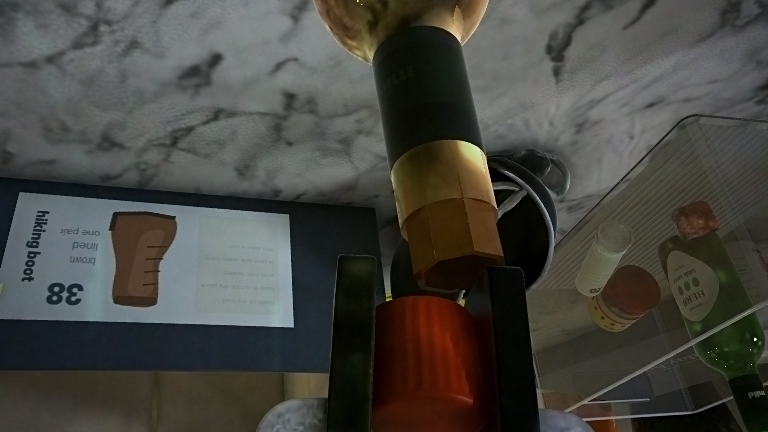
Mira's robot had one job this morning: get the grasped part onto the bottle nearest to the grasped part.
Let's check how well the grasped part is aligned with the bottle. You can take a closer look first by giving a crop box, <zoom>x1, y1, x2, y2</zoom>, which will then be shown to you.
<zoom>280, 112, 600, 432</zoom>
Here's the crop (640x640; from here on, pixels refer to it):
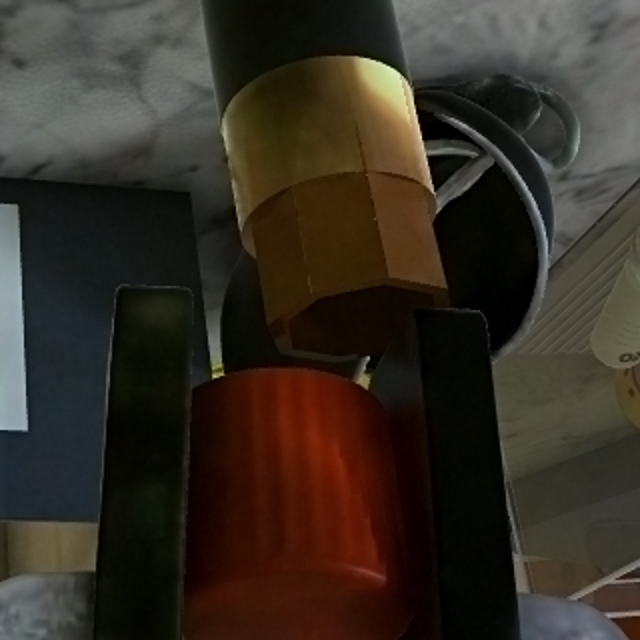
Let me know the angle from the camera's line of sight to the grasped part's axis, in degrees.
59°
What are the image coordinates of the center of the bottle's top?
(360,322)
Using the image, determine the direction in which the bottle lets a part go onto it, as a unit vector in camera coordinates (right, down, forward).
[-0.12, -0.86, 0.50]
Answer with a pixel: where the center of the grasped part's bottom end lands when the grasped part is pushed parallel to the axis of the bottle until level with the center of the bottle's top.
(266,369)
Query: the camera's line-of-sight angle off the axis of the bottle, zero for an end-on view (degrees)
66°
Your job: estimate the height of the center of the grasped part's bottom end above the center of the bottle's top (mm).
6.4 mm
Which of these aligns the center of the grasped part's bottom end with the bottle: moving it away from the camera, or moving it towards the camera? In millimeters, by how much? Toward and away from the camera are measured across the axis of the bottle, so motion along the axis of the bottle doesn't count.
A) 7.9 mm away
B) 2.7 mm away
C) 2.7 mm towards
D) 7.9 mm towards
D
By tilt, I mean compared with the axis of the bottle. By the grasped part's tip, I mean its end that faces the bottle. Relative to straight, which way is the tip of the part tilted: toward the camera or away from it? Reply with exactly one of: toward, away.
away
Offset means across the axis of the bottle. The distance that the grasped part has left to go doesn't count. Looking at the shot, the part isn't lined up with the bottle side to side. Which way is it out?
Left
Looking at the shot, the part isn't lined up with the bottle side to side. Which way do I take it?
Right
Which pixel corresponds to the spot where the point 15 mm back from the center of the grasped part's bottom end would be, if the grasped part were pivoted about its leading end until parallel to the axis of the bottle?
(298,576)
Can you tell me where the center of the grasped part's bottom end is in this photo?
(275,428)
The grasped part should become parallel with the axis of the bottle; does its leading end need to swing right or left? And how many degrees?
Left, 4°
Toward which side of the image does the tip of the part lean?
Right
